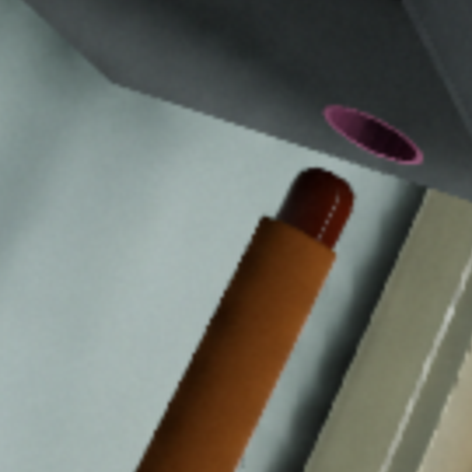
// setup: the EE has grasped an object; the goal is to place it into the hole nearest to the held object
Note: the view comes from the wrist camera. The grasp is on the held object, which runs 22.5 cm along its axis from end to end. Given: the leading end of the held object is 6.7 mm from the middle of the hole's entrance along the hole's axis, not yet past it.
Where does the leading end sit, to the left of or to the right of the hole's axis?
left
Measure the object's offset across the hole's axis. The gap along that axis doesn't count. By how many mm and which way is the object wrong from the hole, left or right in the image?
2.2 mm left
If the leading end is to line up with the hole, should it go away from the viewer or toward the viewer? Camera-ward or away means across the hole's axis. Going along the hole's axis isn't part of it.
away
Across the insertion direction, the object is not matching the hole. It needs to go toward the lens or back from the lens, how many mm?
Back from the lens, 2.8 mm.
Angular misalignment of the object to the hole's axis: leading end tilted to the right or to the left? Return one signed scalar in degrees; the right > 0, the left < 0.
+2
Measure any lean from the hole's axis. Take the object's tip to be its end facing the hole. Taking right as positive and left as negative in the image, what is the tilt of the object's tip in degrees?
2°
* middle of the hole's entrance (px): x=373, y=135
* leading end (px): x=332, y=175
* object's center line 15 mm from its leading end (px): x=269, y=302
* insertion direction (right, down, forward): [0.42, -0.86, 0.28]
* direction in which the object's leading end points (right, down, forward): [0.45, -0.85, 0.27]
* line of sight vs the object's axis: 77°
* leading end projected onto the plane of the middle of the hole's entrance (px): x=357, y=121
